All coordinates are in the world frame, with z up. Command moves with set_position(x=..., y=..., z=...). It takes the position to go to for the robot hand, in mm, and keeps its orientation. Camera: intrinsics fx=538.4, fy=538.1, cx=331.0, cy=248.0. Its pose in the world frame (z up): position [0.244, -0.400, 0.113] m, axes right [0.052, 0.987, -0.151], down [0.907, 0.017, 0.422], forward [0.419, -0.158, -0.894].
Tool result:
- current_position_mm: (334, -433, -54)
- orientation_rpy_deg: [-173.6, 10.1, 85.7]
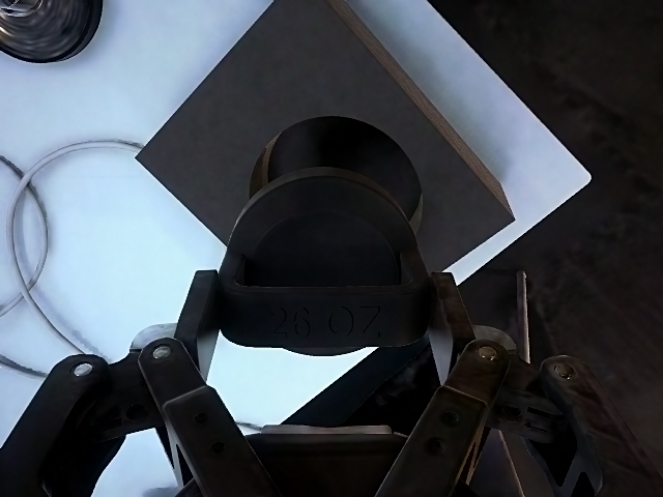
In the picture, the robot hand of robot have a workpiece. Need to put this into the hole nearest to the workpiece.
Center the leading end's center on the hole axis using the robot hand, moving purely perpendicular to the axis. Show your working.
Now at (334, -433, -54)
Move by (-12, 1, 0)
x: 334 - 12 = 322
y: -433 + 1 = -432
z: -54 + 0 = -54
Final answer: set_position(x=322, y=-432, z=-54)
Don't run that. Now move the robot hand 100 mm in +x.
set_position(x=434, y=-433, z=-54)
